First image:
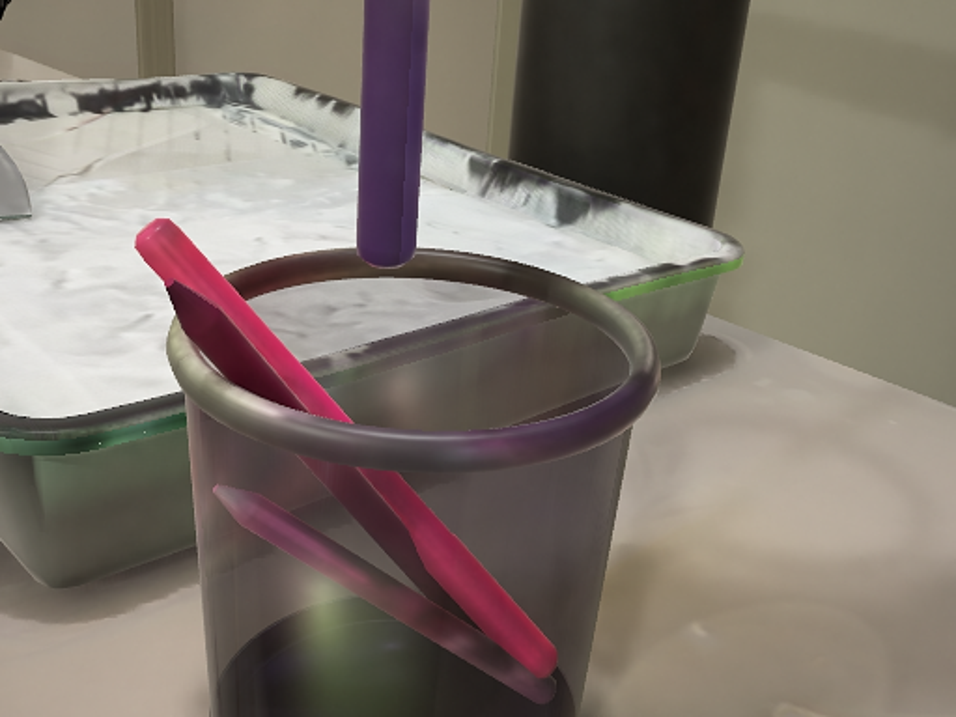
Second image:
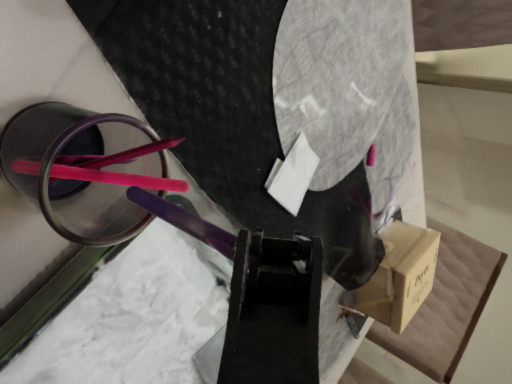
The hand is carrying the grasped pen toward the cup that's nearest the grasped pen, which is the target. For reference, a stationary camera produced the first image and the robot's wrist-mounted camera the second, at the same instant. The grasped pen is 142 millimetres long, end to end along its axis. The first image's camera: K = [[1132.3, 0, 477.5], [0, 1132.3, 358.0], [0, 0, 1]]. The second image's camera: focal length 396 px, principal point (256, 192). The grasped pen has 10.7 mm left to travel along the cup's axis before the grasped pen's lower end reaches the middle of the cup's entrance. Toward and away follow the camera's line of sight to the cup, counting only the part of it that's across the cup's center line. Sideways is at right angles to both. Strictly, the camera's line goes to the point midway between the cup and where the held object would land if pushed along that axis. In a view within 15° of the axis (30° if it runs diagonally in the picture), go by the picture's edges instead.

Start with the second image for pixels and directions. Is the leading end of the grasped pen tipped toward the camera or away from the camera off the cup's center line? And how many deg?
Away, 0.6 deg
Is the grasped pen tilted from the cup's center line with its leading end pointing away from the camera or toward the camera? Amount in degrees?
Away, 0.6 deg
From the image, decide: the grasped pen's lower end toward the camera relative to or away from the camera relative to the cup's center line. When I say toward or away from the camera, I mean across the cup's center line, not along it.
Away
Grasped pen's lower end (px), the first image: (385, 262)
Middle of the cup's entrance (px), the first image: (418, 324)
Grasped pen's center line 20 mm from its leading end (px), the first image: (390, 158)
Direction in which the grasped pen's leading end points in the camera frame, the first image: [-0.08, 0.91, 0.41]
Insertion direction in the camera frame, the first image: [-0.07, 0.91, 0.41]
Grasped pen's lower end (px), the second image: (131, 192)
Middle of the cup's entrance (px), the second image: (114, 183)
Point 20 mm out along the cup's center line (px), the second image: (129, 191)
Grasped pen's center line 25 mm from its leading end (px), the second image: (152, 203)
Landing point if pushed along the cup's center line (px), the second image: (123, 187)
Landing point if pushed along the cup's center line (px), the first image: (382, 315)
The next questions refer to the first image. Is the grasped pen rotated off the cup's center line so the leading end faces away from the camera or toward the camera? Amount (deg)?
Away, 0.1 deg
